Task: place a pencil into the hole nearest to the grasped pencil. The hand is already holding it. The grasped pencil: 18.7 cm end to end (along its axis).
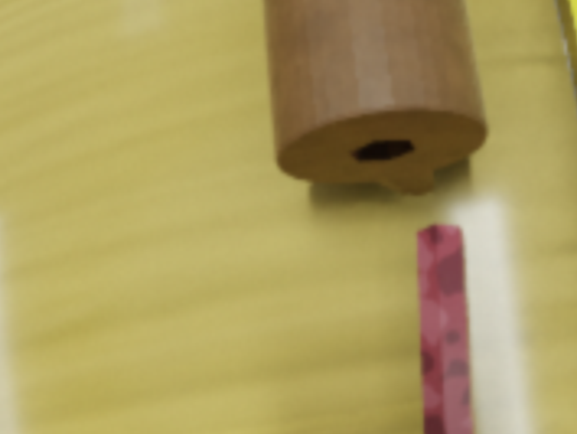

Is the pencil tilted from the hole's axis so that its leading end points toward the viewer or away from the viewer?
away
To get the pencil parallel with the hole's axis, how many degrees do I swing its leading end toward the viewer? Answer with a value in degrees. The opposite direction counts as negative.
13.4
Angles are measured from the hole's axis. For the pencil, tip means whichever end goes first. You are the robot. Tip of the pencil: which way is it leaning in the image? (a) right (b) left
a
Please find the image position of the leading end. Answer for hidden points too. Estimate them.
(440, 234)
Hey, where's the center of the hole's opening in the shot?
(382, 151)
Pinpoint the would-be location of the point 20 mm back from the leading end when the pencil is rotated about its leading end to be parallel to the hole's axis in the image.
(461, 372)
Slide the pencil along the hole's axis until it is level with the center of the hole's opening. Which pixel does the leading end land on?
(427, 144)
